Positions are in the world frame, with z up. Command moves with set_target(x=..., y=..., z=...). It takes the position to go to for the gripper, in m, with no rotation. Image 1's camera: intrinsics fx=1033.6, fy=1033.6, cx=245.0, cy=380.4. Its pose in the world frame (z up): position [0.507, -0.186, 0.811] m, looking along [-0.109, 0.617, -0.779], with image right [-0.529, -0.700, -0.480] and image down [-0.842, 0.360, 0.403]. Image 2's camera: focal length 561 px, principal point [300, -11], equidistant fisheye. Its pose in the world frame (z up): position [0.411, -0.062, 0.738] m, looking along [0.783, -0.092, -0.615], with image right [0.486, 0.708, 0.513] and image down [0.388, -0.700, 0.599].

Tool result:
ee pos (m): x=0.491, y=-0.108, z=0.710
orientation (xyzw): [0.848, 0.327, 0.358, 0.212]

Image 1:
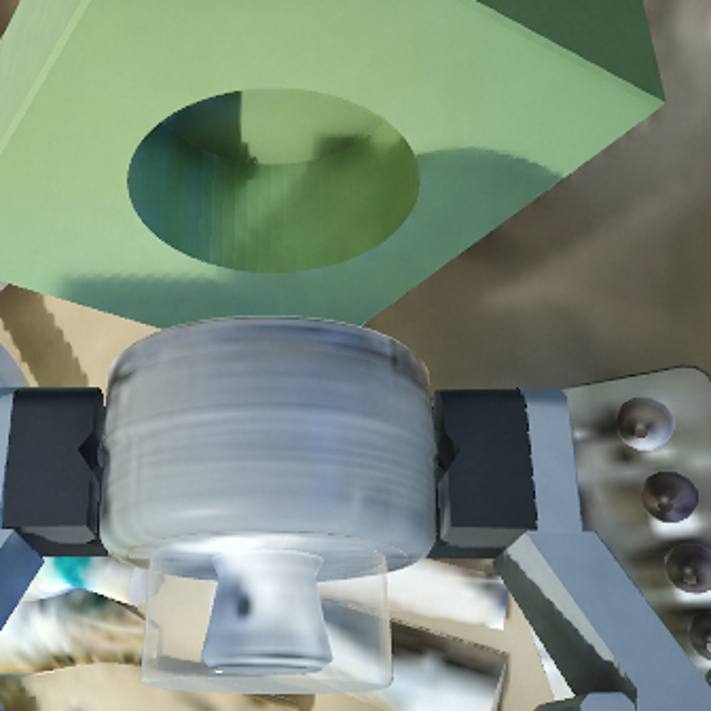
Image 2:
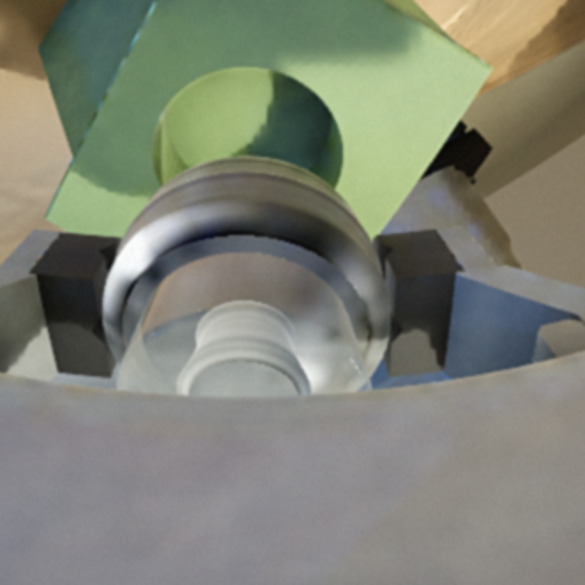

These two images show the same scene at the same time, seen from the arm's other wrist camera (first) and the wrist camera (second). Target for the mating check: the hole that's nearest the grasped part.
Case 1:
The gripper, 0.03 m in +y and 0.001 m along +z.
set_target(x=0.491, y=-0.078, z=0.711)
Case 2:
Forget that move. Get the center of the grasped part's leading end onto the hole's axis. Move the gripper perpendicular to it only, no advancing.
set_target(x=0.488, y=-0.105, z=0.707)
